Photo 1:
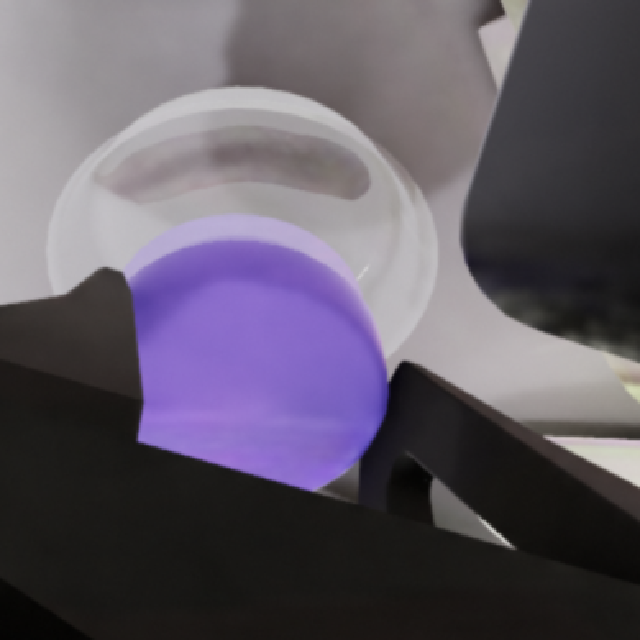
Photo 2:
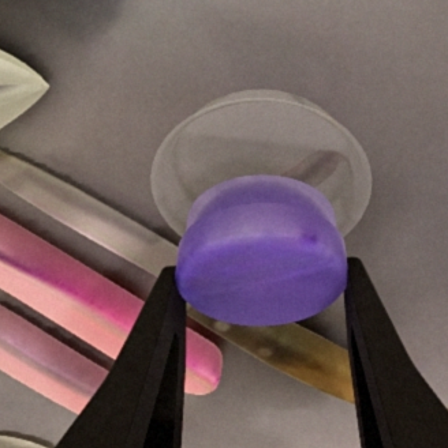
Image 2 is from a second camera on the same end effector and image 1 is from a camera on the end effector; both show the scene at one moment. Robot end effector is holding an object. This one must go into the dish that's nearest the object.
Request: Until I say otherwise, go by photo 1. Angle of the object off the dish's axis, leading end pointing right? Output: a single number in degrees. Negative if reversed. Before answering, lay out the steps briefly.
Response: Leading end at x=237, y=324
10 mm back along its center line: x=237, y=365
If it were straight, that would be at x=235, y=371
The difference has a component of 1.2 px right
At about 7.16 px/mm, that's 1.2 / 7.16 = 0.2 mm
Its back end leans asin(0.2 / 10) = 1° that way, so its leading end points left
Final answer: -1
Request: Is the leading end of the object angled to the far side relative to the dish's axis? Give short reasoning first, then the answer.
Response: If it were straight, the object would be seen about 41° from end-on
It's seen about 34° from end-on
Its back end leans 41 - 34 = 7° to the near side, so its leading end points to the far side
Final answer: yes
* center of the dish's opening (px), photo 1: x=241, y=268
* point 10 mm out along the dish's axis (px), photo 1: x=240, y=310
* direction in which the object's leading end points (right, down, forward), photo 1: [0.01, -0.57, 0.82]
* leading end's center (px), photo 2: x=261, y=224
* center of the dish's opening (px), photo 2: x=261, y=190
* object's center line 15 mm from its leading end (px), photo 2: x=262, y=273
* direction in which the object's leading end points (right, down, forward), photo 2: [-0.02, -0.73, 0.68]
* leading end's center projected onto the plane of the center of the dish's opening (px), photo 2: x=262, y=189
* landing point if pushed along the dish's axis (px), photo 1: x=238, y=268
